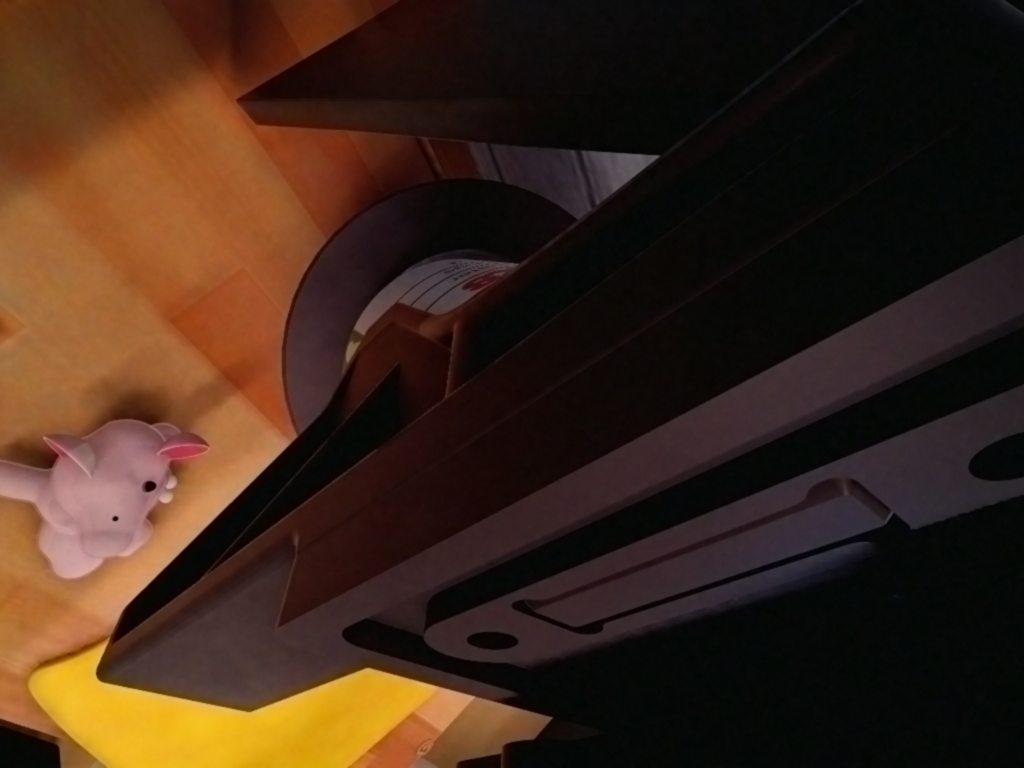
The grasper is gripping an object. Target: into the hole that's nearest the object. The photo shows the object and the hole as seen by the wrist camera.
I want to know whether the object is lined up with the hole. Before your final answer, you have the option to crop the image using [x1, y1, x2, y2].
[180, 140, 650, 610]
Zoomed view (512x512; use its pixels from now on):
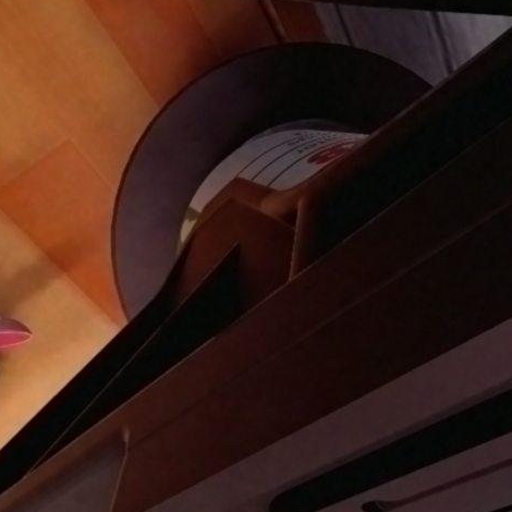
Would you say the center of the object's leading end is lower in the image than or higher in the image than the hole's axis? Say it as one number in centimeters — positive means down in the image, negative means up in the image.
+0.18
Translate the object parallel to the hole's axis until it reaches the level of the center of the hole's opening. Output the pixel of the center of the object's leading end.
(297, 253)
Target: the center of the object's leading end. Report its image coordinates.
(303, 257)
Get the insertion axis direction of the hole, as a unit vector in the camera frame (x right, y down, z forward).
[-0.24, -0.11, 0.96]
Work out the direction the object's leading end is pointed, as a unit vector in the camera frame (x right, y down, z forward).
[-0.45, -0.21, 0.87]
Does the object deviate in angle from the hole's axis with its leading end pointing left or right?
Left
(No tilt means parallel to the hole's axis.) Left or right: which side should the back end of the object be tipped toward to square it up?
Left
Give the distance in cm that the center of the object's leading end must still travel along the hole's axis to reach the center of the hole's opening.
Can't tell exactly from nearly end-on: roughly 0.00 to 1.70 cm. A look from the side would settle it.
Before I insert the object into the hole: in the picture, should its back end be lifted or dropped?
Lifted
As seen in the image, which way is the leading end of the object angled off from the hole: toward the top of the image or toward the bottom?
top
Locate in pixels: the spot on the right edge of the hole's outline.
(439, 244)
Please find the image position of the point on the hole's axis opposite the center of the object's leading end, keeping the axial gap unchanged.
(328, 249)
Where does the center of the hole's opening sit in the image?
(321, 246)
